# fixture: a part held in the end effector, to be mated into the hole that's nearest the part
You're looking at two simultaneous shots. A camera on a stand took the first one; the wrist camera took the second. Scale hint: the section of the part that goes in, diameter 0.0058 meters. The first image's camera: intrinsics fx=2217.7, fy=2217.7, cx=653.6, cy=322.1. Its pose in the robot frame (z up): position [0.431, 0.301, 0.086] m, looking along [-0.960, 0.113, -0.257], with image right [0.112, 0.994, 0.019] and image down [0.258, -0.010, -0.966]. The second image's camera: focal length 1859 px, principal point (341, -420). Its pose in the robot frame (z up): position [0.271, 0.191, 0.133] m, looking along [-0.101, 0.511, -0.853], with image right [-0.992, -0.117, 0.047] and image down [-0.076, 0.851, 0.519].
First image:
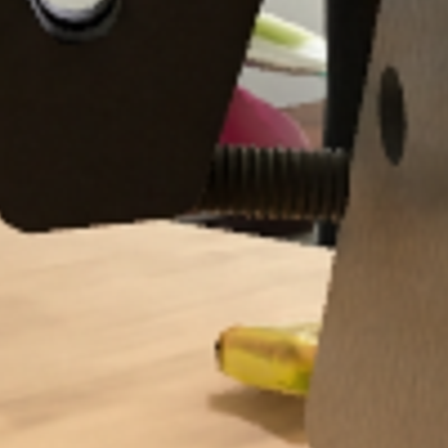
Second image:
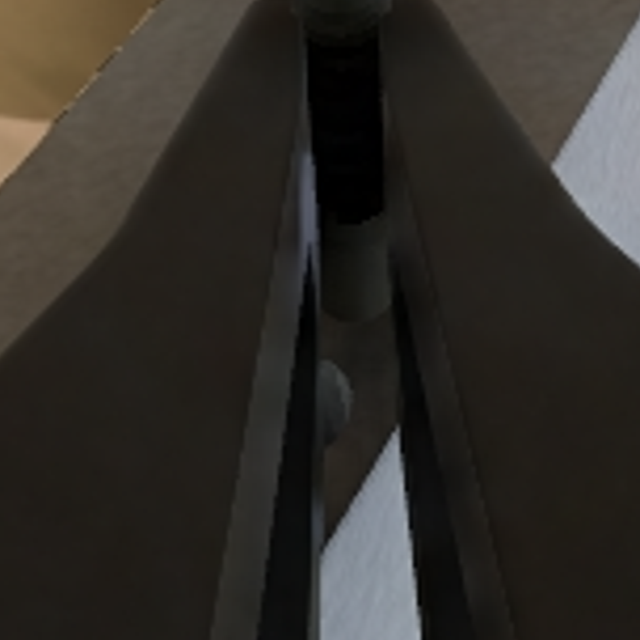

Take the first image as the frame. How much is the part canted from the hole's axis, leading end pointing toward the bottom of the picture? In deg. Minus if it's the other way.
7

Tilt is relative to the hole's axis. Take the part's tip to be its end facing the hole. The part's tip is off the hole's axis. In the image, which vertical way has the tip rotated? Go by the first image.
Down

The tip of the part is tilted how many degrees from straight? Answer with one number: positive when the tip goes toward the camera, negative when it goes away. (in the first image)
+6°

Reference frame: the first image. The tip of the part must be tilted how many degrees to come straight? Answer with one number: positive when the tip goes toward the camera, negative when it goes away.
-6°

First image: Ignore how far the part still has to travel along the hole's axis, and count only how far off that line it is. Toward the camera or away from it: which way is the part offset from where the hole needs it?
Away
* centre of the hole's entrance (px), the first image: (391, 115)
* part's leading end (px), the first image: (344, 186)
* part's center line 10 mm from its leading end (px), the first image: (218, 179)
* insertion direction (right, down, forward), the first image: [0.92, -0.08, 0.37]
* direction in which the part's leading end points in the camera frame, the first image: [0.96, 0.04, 0.28]
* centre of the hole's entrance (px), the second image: (292, 406)
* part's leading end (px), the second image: (355, 287)
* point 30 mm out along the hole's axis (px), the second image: (201, 87)
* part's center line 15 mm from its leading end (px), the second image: (348, 150)
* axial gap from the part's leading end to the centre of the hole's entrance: 2.6 mm
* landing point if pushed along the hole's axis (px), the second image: (360, 311)
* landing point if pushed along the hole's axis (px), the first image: (375, 184)

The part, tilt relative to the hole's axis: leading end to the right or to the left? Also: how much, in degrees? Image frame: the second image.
6° left

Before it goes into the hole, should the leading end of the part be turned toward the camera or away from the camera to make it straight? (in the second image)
toward

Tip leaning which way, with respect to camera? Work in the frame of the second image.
Away from the camera.
